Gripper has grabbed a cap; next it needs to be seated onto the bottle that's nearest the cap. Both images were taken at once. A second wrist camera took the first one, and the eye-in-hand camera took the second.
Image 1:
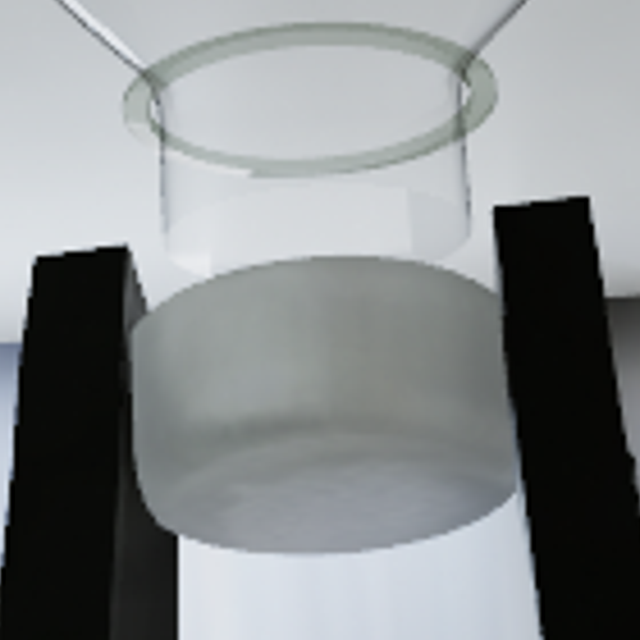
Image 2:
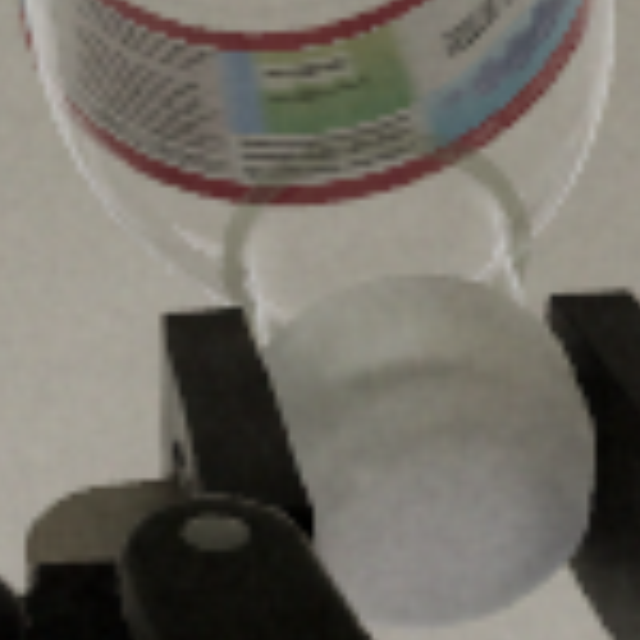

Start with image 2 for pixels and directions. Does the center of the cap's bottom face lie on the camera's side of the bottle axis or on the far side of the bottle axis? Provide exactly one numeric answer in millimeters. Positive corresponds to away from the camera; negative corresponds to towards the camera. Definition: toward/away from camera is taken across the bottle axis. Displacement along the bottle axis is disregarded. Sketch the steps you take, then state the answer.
Image 2: leading end at [401, 414], bottle at [393, 335]
Image 1: leading end at [321, 342], bottle at [317, 239]
Let g be the gap along the axis, d the offset away from image 2's camera, and s the offset to the right in image 2
s ≈ -0.9 mm
In image 2 it looks 6.4 mm out along the axis: 0.7 g + 0.71 d = 6.4
In image 1 it looks 7.4 mm out along the axis: 0.94 g + 0.31 d - 0.11 s = 7.4
Solving: g = 7.1 mm, d = 2.0 mm
Answer: 2.0

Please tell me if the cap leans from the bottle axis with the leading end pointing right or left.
Left

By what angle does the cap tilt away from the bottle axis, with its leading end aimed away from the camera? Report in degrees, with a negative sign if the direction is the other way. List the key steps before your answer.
If it were straight, the cap would be seen about 47° from end-on
It's seen about 39° from end-on
Its back end leans 47 - 39 = 8° towards the camera, so its leading end points away from the camera
Answer: 8

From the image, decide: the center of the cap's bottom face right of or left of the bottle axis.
Left
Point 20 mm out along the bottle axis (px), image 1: [334, 515]
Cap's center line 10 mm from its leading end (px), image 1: [331, 474]
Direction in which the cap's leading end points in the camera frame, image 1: [-0.05, -0.85, 0.52]
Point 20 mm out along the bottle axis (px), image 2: [437, 515]
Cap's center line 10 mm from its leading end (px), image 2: [427, 492]
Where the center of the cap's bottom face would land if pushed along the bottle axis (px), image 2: [387, 354]
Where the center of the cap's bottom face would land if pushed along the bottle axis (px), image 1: [316, 249]
